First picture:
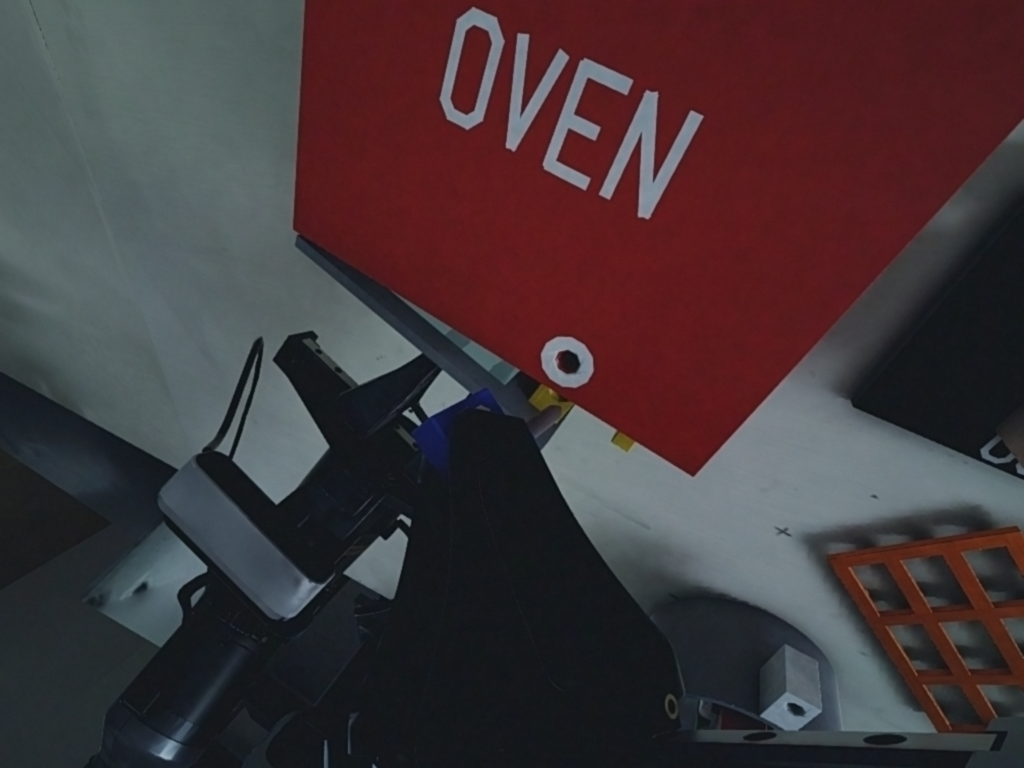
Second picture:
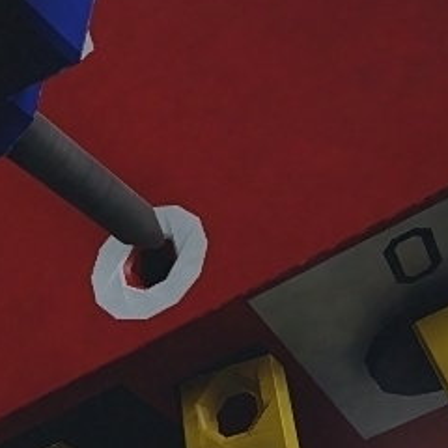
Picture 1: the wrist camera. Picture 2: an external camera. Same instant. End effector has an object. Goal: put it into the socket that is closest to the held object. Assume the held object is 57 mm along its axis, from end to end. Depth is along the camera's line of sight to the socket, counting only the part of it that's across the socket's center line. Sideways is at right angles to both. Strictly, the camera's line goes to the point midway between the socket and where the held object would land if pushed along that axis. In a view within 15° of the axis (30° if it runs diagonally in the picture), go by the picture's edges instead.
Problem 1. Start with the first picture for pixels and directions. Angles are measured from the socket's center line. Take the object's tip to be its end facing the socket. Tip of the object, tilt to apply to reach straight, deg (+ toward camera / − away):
2.2°
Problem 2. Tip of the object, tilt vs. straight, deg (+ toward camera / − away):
-2.2°
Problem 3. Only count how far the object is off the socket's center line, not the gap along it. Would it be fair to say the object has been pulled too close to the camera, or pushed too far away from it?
pushed
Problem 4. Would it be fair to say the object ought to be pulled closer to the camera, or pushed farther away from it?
pulled
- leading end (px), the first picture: (559, 408)
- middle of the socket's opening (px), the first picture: (566, 362)
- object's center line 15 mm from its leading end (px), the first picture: (538, 423)
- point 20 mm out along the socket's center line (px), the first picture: (545, 386)
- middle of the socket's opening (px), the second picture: (147, 260)
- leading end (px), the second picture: (159, 242)
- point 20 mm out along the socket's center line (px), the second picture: (74, 187)
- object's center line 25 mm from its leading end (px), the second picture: (18, 131)
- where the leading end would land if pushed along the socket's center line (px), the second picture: (202, 288)
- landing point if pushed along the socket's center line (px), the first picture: (571, 392)
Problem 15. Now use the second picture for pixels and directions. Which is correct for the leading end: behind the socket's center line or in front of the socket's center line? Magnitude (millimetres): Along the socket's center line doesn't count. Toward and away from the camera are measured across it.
in front, 11.6 mm
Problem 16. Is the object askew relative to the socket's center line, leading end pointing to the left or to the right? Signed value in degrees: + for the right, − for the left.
7.0
